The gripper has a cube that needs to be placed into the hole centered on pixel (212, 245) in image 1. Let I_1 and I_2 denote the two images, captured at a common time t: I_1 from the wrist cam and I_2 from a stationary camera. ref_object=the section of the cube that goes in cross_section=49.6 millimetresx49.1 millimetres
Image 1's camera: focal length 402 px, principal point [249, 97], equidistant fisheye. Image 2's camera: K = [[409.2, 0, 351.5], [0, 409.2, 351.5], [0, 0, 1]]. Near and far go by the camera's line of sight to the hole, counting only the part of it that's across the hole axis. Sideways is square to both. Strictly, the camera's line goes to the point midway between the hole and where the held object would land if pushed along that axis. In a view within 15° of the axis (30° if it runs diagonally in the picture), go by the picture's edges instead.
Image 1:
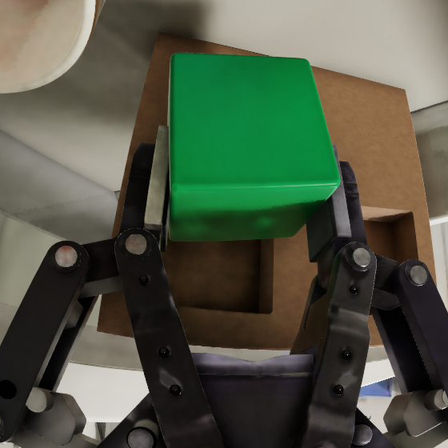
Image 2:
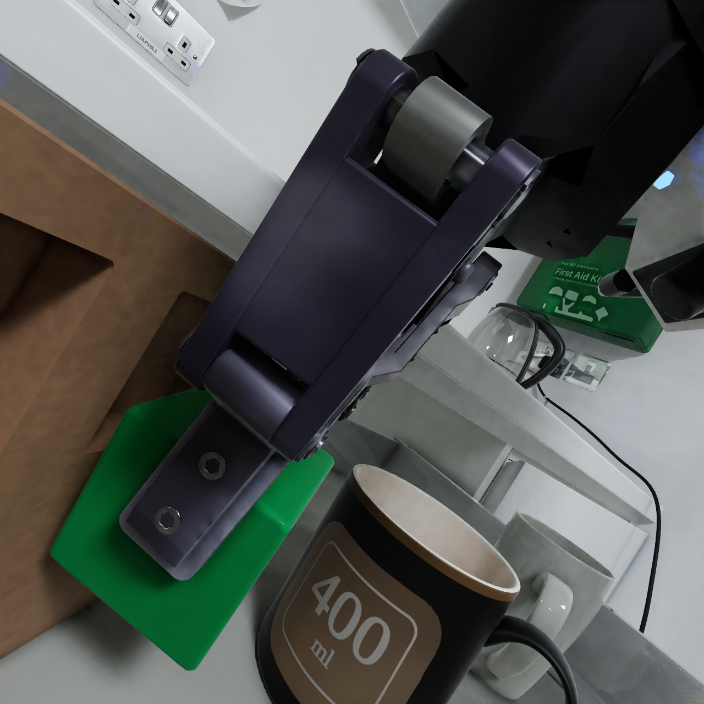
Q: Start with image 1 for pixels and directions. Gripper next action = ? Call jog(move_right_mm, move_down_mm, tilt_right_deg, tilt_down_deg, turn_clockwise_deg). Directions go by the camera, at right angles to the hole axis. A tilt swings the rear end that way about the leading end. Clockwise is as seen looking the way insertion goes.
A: jog(-4.5, 25.4, 6, 2, 9)
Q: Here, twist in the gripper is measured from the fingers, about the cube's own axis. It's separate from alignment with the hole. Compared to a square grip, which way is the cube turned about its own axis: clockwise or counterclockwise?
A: Counterclockwise
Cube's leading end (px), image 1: [227, 183]
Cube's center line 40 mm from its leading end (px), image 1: [244, 130]
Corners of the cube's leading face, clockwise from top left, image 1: [167, 131], [277, 132], [294, 237], [168, 243]
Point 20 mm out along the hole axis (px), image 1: [223, 231]
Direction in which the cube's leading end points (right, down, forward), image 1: [-0.18, 0.60, 0.78]
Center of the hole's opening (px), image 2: [186, 376]
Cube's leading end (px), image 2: [147, 453]
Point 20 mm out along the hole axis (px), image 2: [234, 410]
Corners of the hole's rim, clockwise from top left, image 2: [182, 289], [260, 323], [190, 436], [80, 454]
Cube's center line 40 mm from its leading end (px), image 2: [249, 530]
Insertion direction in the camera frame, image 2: [-0.83, -0.52, 0.21]
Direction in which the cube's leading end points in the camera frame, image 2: [-0.82, -0.56, 0.11]
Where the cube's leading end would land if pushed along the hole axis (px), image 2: [138, 445]
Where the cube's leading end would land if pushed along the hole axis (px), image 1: [225, 187]
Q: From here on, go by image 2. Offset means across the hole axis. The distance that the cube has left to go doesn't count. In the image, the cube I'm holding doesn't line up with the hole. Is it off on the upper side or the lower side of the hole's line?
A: lower
